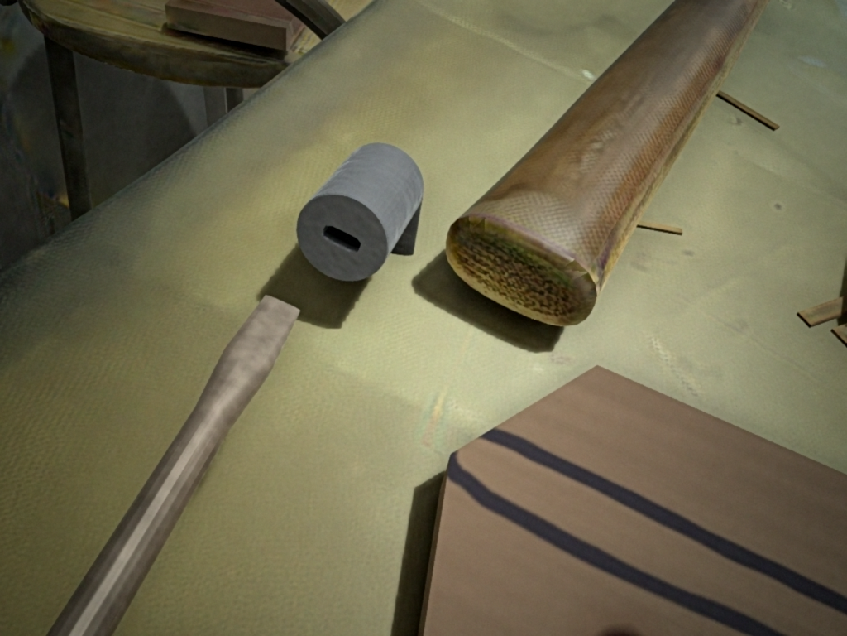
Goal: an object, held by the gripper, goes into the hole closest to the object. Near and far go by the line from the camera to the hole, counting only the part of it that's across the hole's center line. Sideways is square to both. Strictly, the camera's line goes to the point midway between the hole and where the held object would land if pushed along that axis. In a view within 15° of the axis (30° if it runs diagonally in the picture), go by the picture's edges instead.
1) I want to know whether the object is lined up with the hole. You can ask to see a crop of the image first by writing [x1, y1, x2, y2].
[110, 100, 410, 400]
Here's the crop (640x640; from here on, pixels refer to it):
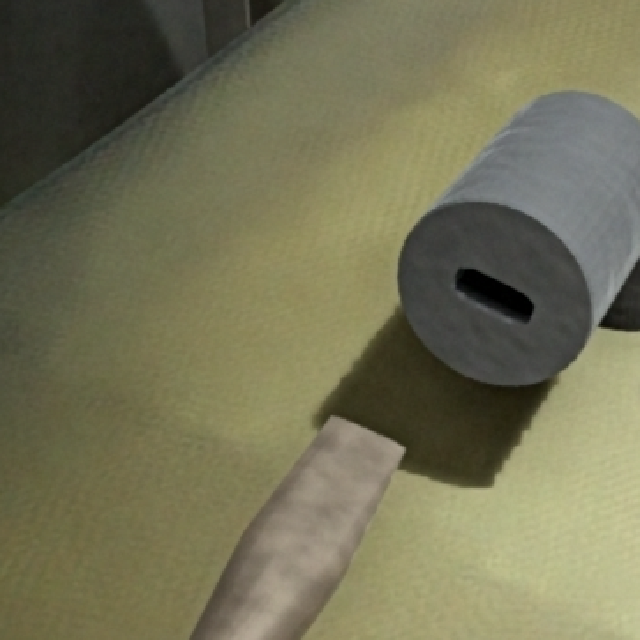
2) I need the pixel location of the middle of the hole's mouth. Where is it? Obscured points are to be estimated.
(493, 296)
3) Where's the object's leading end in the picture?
(366, 436)
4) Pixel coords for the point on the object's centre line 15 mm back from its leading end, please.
(304, 538)
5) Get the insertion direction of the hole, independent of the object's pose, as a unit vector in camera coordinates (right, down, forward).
[0.24, -0.53, 0.81]
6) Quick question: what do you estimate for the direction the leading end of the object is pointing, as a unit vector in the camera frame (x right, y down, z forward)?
[0.17, -0.53, 0.83]
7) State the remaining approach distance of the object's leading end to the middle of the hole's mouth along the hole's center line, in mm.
32.0 mm
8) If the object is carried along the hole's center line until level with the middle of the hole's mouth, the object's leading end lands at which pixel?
(492, 272)
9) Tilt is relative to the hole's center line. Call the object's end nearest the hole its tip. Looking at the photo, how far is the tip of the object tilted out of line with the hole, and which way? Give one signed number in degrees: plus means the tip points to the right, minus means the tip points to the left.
-4°
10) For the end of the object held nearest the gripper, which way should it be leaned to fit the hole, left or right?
left
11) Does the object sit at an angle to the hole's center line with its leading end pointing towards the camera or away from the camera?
Away
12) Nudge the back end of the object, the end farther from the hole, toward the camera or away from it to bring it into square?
Away from it
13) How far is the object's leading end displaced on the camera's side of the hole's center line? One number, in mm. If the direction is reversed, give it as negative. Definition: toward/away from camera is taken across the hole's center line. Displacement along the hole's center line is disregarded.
2.2
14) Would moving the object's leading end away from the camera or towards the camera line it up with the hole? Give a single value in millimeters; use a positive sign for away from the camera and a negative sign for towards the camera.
2.2
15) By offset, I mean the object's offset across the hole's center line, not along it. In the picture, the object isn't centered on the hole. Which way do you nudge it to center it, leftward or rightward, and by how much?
Rightward, 1.5 mm
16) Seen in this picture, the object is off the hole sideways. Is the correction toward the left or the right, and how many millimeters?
Toward the right, 1.5 mm
